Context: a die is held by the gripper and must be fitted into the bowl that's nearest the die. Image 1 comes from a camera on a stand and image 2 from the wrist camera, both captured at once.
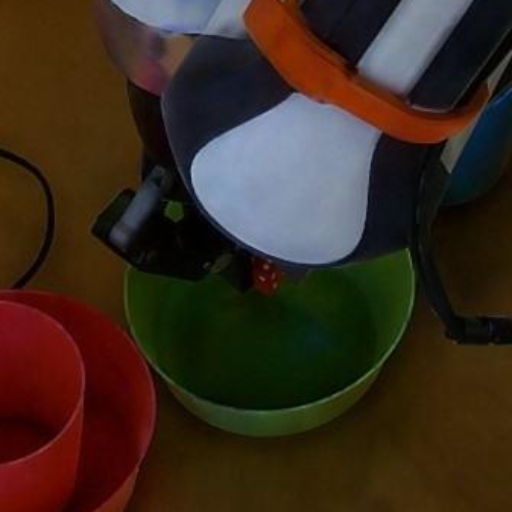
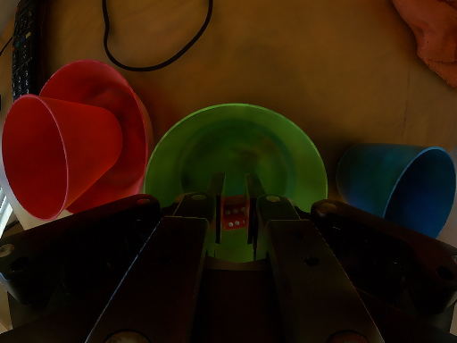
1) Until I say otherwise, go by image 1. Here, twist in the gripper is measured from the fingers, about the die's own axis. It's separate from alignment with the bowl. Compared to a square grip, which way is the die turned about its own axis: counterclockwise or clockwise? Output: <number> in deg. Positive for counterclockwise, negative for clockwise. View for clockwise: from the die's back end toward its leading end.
13

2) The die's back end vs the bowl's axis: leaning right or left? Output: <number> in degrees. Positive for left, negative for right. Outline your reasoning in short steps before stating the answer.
Leading end at (265, 275)
10 mm back along its center line: (264, 262)
If it were straight, that would be at (264, 262)
The difference has a component of 0.2 px left
At about 2.47 px/mm, that's 0.2 / 2.47 = 0.1 mm
Its back end leans asin(0.1 / 10) = 1° that way, so its leading end points right
Answer: 1
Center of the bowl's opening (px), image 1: (268, 286)
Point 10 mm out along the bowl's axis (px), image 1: (267, 273)
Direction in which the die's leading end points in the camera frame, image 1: [0.14, 0.52, 0.84]
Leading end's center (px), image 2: (236, 206)
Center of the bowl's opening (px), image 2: (235, 204)
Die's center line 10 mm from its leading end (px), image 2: (235, 214)
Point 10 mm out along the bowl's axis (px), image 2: (235, 211)
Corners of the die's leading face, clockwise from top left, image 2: (220, 197), (246, 193), (250, 215), (225, 219)
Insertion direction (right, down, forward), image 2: [0.03, -0.25, 0.97]
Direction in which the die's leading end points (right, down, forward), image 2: [0.04, -0.25, 0.97]
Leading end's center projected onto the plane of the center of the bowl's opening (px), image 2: (235, 201)
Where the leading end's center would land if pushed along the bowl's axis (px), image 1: (267, 283)
